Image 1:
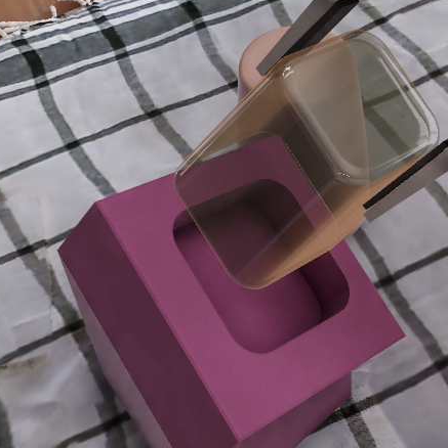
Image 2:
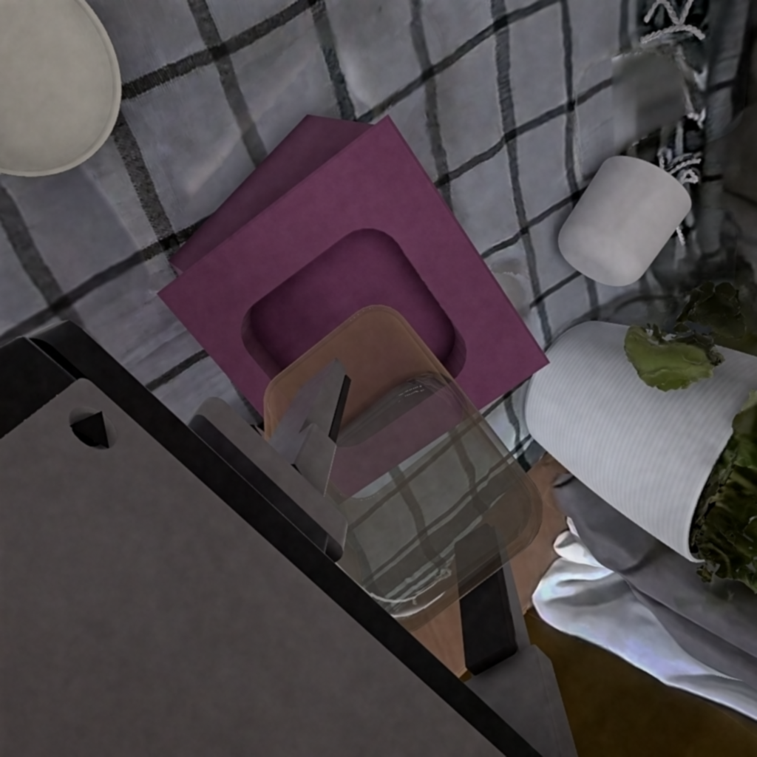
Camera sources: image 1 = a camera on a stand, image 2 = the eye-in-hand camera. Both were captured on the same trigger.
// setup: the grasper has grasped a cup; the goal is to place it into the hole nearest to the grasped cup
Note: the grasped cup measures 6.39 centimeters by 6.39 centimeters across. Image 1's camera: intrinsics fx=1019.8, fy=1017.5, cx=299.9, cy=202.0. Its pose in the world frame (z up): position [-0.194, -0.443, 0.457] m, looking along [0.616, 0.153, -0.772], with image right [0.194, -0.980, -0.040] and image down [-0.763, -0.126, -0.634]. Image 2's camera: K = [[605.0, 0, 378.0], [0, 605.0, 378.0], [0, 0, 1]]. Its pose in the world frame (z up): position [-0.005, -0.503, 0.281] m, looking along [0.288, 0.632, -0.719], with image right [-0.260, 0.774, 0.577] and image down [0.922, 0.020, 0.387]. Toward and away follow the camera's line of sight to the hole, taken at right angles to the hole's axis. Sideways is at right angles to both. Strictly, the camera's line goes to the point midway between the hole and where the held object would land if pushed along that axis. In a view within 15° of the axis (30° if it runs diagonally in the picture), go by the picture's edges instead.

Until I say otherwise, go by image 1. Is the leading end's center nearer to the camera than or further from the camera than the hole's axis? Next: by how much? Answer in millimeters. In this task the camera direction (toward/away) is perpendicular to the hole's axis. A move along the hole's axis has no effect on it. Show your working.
Image 1: leading end at (258,206), hole at (264,261)
Image 2: leading end at (368,407), hole at (355,343)
Let g be the gap along the axis, d the offset away from image 1's camera, and s the offset downward in image 1
s ≈ -19.2 mm
In image 1 it looks 14.0 mm out along the axis: 0.64 g + 0.77 d + 0.03 s = 14.0
In image 2 it looks 2.9 mm across the axis (right is positive): -0.7 d - 0.72 s = 2.9
Solving: g = 4.0 mm, d = 15.6 mm
Final answer: Further, 15.6 mm
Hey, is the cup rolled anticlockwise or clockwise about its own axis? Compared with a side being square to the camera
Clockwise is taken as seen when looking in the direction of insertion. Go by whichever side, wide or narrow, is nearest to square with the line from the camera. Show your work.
Across its leading end, its midline runs from (219,145) to (298,267)
Square to the camera, that would run from (206,154) to (311,257)
So it's rolled about 15° clockwise
Final answer: Clockwise
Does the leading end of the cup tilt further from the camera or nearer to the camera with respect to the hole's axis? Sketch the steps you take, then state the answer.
Leading end at (258,206)
50 mm back along its center line: (310,154)
If it were straight, that would be at (318,148)
The difference has a component of 9.3 px nearer to the camera
At about 1.77 px/mm, that's 9.3 / 1.77 = 5.3 mm
Its rear end leans asin(5.3 / 50) = 6° that way, so its leading end points further from the camera
Final answer: Further
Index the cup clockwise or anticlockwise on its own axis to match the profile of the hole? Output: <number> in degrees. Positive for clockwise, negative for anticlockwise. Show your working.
Across its leading end, its midline runs from (219,145) to (298,267)
Matched to the hole, that would run from (221,145) to (297,268)
So it's rolled about 2° anticlockwise
Final answer: +2
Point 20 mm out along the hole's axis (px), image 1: (287,241)
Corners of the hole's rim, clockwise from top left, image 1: (160,219), (278,171), (360,300), (248,364)
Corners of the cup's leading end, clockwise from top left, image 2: (249,397), (382,290), (479,416), (354,514)
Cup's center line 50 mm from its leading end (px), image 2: (386,453)
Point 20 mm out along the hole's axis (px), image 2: (356,358)
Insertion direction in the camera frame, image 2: [-0.06, -0.31, 0.95]
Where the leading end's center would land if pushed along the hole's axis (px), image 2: (367,403)
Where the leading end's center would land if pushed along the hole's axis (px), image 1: (254,210)
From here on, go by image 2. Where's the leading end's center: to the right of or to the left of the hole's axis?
Right
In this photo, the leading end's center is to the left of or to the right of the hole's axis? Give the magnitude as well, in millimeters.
Right, 2.4 mm
